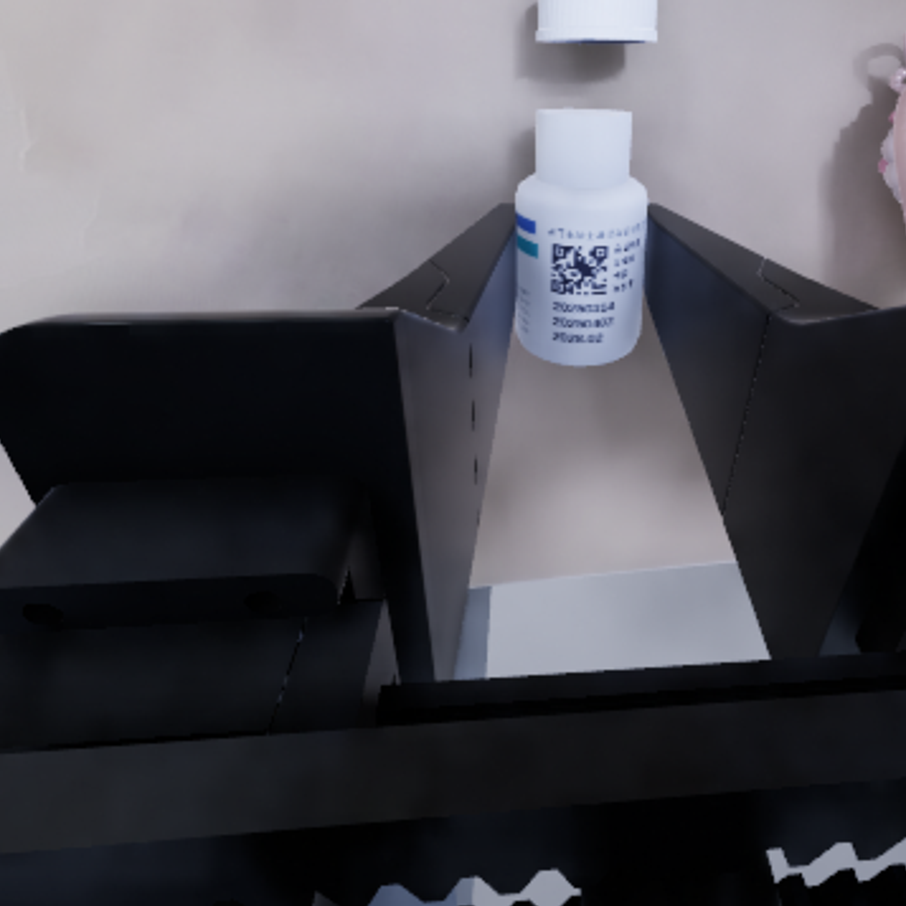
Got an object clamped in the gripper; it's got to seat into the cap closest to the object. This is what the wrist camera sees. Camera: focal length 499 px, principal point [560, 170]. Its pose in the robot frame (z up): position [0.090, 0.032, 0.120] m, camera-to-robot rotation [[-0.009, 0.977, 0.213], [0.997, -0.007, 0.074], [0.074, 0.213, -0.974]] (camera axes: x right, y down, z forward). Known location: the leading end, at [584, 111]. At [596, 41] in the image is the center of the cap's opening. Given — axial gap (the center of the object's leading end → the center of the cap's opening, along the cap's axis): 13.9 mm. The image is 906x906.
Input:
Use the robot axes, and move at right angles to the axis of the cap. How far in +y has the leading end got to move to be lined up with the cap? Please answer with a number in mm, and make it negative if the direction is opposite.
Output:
3.1
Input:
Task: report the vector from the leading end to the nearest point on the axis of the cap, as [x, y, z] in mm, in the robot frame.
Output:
[0.0, 3.1, -6.7]
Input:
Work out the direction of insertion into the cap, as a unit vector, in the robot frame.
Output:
[-1.00, 0.00, 0.00]
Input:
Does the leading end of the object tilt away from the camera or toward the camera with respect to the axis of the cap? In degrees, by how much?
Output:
Away, 2 degrees
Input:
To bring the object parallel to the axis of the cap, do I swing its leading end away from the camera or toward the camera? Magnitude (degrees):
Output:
Toward, 2 degrees
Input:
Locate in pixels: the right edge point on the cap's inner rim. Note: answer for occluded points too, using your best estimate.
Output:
[647, 41]
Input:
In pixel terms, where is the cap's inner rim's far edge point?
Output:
[595, 43]
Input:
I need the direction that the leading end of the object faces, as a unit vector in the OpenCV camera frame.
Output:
[0.02, -0.98, -0.18]
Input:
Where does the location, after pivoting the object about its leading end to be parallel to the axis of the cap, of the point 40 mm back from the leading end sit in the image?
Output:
[580, 296]
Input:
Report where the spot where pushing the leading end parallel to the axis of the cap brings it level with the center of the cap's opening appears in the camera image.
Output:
[585, 40]
